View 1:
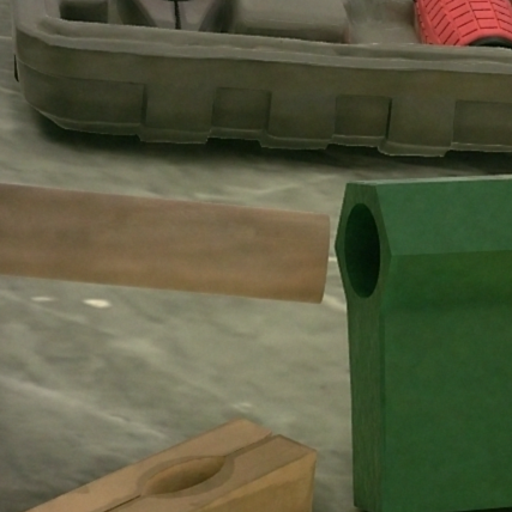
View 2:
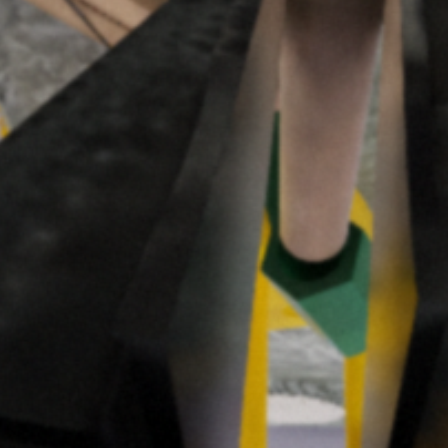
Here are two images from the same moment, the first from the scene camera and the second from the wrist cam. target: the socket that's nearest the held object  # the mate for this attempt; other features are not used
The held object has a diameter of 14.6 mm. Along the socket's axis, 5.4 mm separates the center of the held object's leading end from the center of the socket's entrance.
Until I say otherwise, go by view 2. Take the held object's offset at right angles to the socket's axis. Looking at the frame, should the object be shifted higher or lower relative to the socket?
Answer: Lower
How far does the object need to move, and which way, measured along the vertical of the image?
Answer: 2.0 mm toward the bottom
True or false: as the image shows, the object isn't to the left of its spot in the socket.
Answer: True
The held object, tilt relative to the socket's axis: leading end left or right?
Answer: Left
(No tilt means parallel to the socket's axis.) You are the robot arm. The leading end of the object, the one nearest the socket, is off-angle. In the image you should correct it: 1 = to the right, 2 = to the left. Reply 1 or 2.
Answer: 1
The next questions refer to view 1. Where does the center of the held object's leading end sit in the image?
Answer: (324, 259)
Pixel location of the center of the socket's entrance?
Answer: (362, 250)
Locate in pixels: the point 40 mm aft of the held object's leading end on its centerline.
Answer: (75, 236)
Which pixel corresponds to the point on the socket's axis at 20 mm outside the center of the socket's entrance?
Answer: (244, 256)
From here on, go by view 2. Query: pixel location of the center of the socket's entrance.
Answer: (310, 249)
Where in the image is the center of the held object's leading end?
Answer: (313, 230)
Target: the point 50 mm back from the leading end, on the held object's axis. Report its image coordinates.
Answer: (324, 106)
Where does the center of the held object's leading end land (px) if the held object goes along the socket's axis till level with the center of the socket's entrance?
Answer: (320, 241)
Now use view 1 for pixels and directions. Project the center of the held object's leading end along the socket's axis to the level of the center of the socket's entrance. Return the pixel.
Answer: (356, 257)
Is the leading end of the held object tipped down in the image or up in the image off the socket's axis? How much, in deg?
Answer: Down, 8°
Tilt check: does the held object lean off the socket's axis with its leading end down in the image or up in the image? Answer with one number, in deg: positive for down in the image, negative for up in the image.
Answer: 8
